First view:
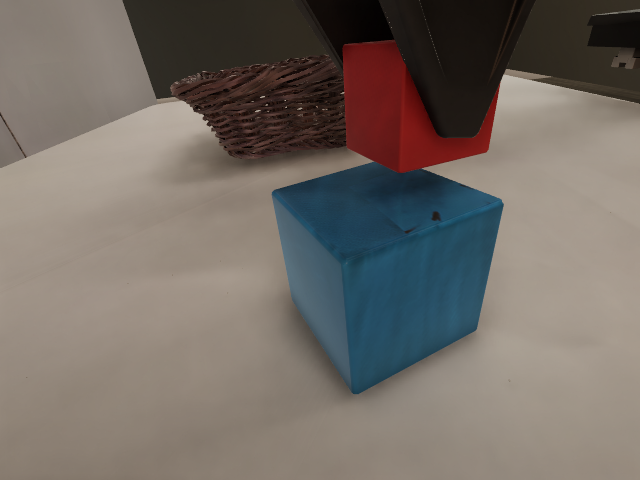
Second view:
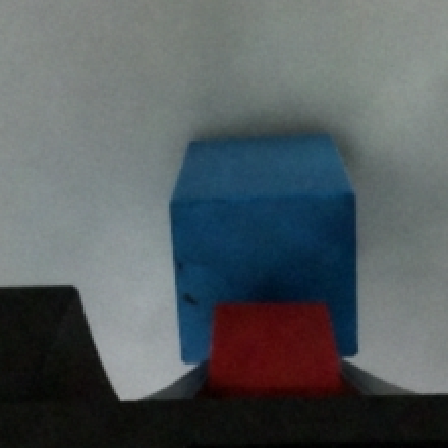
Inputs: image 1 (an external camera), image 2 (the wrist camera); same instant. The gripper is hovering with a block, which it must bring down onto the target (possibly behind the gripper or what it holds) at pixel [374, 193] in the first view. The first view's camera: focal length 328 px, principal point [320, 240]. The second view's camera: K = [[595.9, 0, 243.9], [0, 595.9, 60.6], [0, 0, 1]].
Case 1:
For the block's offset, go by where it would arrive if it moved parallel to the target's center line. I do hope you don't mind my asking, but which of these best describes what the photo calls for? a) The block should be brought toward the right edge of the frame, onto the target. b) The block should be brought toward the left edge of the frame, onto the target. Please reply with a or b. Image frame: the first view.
b
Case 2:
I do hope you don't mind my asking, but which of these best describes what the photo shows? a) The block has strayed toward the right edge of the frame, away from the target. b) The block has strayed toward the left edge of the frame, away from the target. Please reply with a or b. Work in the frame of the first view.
a
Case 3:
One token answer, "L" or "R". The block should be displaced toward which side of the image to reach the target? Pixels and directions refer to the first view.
L
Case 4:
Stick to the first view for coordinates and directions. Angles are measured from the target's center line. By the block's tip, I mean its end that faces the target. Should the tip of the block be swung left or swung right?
It should be swung right.
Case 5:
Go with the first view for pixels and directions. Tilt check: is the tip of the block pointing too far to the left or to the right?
left
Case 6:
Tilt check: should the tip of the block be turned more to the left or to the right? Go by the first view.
right
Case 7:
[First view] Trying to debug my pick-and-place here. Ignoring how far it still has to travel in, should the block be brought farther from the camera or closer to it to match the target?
Closer
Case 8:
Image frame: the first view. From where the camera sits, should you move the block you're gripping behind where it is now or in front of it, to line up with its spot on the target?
In front
